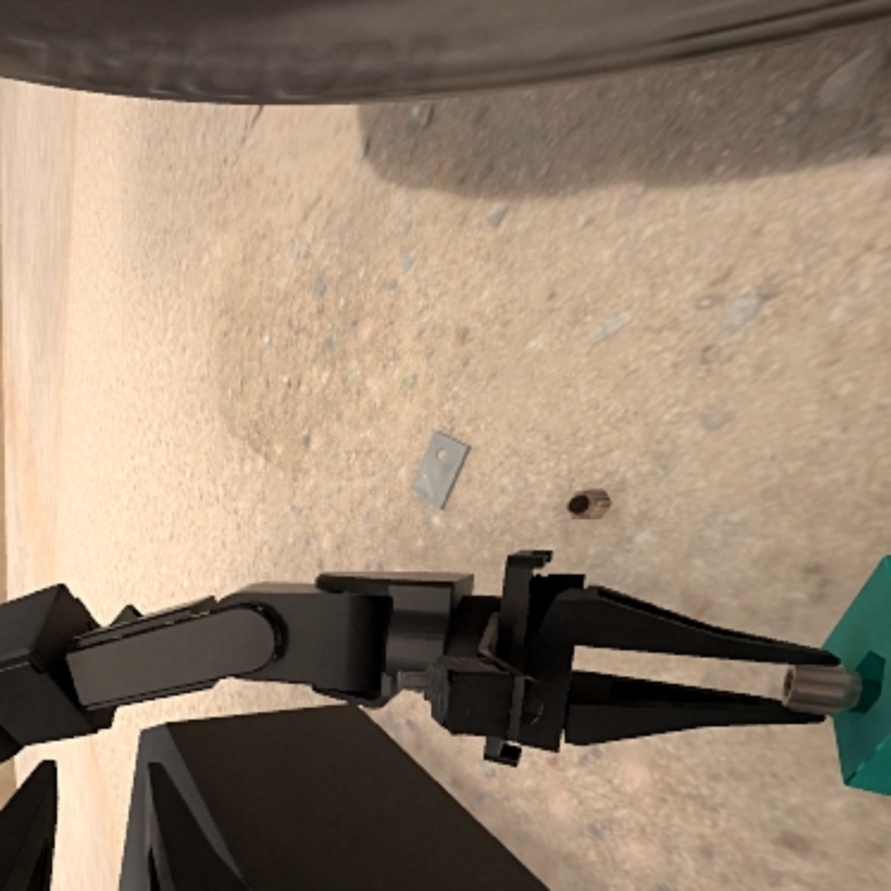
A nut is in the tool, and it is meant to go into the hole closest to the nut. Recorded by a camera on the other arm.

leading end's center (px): [855, 691]
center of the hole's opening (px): [864, 685]
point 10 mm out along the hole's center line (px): [820, 678]
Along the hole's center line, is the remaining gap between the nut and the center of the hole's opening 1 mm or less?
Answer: yes
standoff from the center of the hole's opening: 1 mm
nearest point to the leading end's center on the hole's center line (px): [860, 685]
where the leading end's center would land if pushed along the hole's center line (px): [858, 691]
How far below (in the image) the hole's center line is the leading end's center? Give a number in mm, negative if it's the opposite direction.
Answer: 3
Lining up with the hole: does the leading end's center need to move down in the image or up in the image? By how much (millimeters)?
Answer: up, 3 mm
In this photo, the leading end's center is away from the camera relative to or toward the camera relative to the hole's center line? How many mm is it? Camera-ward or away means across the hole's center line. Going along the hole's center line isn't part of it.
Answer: away, 2 mm
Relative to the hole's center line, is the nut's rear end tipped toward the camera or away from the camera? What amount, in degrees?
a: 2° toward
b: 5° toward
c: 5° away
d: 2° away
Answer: c
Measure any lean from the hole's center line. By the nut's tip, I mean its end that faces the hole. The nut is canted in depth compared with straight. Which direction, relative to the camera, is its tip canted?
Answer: Toward the camera
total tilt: 7°
